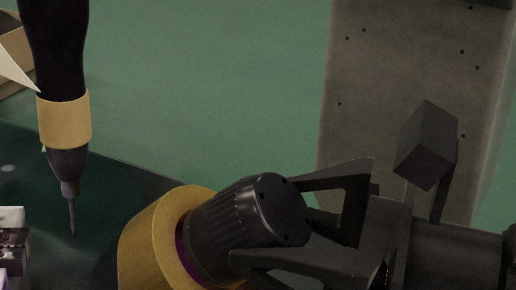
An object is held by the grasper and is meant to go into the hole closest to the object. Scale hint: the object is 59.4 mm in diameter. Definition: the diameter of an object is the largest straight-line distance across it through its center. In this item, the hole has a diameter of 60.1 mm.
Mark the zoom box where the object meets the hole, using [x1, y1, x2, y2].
[160, 130, 320, 290]
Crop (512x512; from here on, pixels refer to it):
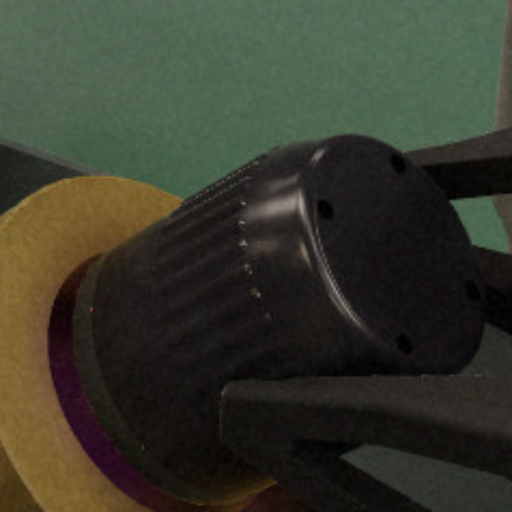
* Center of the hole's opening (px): (165, 383)
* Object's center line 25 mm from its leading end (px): (259, 328)
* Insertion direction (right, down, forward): [-0.66, 0.47, 0.59]
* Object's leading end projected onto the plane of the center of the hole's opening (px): (167, 378)

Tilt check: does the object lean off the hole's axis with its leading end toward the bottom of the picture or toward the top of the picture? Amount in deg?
3 degrees up

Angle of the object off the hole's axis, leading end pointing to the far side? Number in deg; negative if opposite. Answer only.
-2

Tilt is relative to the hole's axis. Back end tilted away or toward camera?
away
